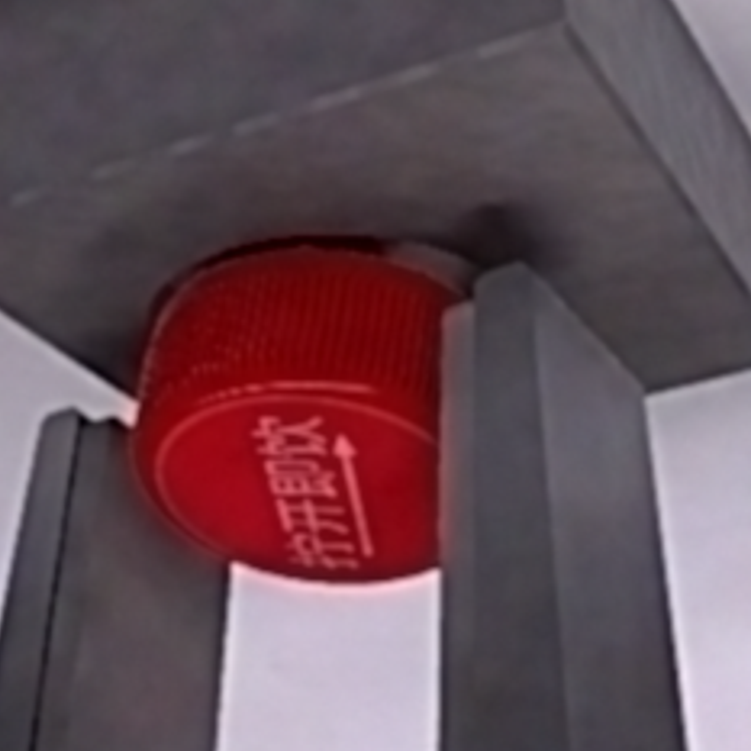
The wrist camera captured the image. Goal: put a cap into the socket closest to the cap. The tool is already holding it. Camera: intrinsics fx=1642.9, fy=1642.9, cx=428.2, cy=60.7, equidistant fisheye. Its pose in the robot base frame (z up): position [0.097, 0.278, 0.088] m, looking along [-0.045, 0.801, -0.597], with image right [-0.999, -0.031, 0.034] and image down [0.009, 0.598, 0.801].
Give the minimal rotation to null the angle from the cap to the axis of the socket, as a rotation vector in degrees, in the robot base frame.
[-13, -7, 0]

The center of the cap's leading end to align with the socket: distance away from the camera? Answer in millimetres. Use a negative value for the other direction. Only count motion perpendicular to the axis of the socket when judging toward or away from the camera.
3.3

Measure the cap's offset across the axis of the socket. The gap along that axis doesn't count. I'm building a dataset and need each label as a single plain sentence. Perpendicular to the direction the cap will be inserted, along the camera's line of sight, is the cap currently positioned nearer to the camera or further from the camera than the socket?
It is positioned nearer to the camera.

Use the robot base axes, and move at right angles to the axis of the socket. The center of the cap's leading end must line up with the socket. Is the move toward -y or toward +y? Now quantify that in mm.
+y, 3.3 mm

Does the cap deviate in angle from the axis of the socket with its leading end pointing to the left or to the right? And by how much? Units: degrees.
right, 7°

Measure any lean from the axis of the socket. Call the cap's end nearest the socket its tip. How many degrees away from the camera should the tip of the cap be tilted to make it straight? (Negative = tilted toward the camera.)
-13°

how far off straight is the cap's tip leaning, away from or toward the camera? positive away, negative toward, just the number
+13°

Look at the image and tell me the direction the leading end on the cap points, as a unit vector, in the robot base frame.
[-0.12, 0.23, -0.97]

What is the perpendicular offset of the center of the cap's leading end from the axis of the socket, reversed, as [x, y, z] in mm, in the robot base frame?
[0.2, 3.3, 0.0]

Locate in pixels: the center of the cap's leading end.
[335, 370]

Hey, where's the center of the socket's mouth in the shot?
[333, 329]

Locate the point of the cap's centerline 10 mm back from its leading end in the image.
[319, 469]

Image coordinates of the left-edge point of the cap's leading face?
[155, 352]

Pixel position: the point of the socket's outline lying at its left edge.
[147, 329]

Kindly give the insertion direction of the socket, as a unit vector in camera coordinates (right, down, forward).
[-0.03, -0.80, 0.60]

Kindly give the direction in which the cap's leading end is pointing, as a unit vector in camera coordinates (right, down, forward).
[0.08, -0.64, 0.76]

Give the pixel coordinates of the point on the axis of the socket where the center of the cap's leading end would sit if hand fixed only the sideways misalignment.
[333, 387]

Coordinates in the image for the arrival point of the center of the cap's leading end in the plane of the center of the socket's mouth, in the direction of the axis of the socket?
[334, 311]

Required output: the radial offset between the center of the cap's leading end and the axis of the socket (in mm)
3.3 mm
